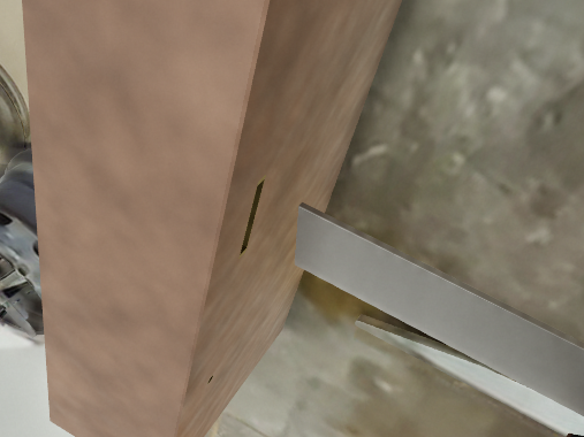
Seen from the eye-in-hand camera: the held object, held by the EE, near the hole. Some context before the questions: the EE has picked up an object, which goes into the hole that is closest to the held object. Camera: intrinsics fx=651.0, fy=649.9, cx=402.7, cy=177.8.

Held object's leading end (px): (296, 233)
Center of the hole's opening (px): (251, 218)
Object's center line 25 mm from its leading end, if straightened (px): (404, 295)
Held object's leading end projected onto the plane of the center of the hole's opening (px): (262, 214)

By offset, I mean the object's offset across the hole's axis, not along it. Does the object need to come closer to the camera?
Yes.

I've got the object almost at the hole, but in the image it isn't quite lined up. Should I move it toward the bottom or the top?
bottom

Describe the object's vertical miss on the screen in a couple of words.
Too far up

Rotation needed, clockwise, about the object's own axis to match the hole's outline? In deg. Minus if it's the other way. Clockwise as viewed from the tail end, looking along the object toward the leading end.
6

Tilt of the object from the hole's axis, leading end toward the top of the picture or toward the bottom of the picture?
Down

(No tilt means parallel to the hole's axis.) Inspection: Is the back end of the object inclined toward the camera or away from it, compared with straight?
The back end is inclined 7° toward the camera.
